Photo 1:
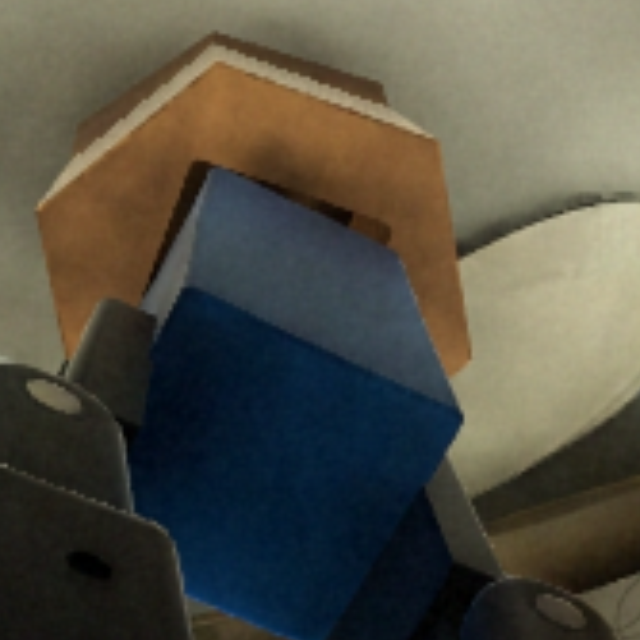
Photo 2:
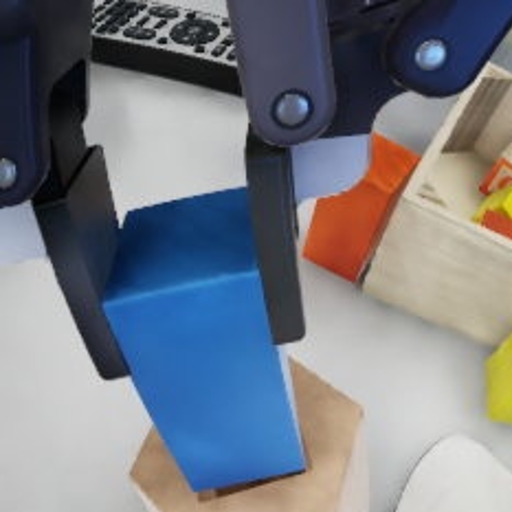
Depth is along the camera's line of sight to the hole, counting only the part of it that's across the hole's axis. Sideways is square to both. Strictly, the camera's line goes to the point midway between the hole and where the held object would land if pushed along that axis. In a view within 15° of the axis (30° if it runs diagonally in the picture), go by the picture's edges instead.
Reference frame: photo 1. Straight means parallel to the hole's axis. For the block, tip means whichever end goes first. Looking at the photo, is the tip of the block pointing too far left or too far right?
It's pointing too far right.

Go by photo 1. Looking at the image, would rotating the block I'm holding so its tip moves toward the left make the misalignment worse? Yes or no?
No

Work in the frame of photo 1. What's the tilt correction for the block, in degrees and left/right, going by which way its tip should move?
3° left

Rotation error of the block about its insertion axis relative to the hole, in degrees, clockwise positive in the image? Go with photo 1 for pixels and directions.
+7

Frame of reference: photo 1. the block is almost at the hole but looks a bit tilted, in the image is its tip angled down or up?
its tip is angled up.
